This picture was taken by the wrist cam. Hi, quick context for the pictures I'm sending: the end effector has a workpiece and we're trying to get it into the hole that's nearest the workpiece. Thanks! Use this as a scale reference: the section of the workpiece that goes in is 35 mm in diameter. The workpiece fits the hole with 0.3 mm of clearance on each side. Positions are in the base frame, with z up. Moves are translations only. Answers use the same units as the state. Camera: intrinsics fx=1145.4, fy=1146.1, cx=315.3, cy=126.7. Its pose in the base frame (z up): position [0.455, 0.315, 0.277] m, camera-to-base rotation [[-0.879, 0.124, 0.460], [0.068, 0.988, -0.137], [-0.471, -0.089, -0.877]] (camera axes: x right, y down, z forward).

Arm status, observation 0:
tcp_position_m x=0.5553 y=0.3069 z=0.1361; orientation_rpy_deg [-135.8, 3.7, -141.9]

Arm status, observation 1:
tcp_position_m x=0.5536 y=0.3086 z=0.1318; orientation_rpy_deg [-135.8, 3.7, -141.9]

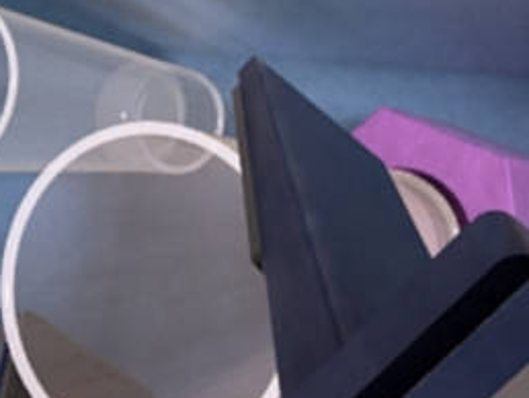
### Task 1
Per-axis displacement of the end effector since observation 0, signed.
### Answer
x=-0.0017 y=0.0017 z=-0.0043
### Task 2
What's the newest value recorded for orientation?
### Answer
[-135.8, 3.7, -141.9]
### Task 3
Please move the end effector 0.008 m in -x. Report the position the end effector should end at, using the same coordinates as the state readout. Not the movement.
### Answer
x=0.5456 y=0.3086 z=0.1318
